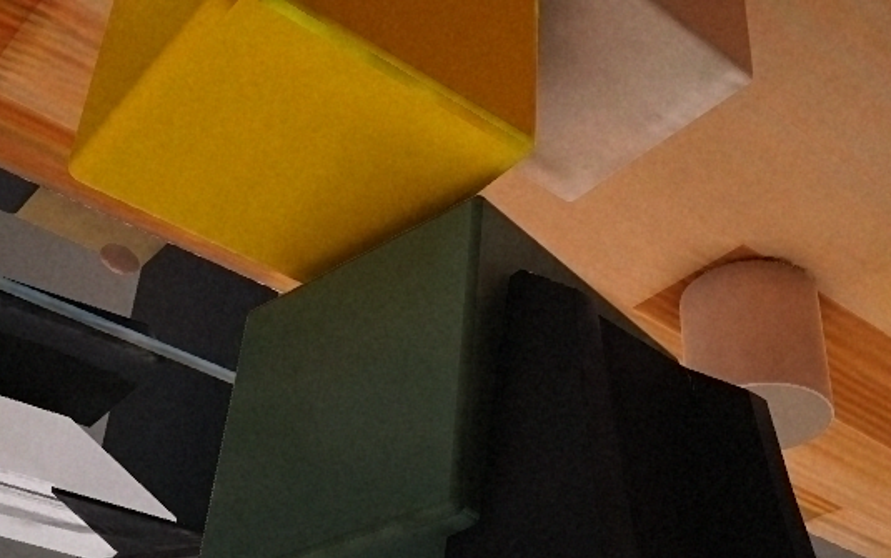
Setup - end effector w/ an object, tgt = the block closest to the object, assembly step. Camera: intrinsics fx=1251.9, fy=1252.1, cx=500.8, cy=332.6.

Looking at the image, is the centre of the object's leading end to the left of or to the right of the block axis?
left

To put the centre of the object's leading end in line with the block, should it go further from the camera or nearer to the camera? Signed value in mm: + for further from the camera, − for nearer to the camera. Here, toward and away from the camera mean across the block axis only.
0

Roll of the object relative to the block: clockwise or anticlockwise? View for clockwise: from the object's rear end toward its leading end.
clockwise

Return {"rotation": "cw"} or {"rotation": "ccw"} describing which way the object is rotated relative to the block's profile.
{"rotation": "cw"}

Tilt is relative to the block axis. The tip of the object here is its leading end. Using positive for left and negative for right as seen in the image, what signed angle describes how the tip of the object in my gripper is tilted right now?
-2°

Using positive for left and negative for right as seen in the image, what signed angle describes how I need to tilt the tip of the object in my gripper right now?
2°

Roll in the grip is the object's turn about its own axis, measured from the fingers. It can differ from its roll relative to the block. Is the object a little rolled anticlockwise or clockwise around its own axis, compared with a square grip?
clockwise

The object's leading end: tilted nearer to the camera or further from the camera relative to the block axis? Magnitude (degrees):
further, 2°

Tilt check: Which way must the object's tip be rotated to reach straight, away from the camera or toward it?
The tip must be rotated 2° toward the camera.
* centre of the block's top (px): [558, 84]
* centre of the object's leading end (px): [466, 333]
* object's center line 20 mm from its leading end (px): [451, 526]
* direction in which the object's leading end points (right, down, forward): [0.05, -0.82, 0.57]
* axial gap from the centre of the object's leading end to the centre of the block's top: 33 mm
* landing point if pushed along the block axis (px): [478, 80]
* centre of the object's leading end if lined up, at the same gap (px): [559, 338]
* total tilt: 2°
